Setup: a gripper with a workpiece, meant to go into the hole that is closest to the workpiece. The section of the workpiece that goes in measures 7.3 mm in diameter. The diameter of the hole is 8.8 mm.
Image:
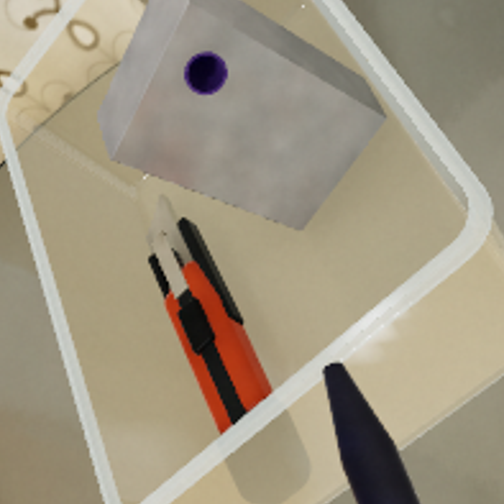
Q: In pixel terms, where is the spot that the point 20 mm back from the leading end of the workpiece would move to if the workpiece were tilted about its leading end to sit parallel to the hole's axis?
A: [370, 456]

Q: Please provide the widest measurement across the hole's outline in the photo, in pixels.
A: 37 px

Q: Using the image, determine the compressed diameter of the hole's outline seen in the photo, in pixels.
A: 36 px

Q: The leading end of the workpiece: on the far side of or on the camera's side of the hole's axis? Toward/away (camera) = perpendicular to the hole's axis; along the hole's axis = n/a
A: Camera's side

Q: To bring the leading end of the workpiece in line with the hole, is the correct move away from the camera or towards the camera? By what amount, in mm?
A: Away, 2 mm

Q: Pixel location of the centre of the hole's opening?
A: [206, 74]

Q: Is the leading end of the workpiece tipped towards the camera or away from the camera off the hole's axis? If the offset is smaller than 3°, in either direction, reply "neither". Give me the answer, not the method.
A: Towards

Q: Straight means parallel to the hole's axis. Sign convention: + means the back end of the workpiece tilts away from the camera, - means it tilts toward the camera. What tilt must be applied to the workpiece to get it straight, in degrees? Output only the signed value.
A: -5

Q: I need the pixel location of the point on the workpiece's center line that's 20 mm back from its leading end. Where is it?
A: [370, 460]

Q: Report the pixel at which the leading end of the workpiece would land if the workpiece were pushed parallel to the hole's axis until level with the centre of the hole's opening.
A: [202, 65]

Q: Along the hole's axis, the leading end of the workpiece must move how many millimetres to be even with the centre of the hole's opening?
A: 90 mm

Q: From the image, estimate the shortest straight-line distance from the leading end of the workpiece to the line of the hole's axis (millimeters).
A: 2 mm
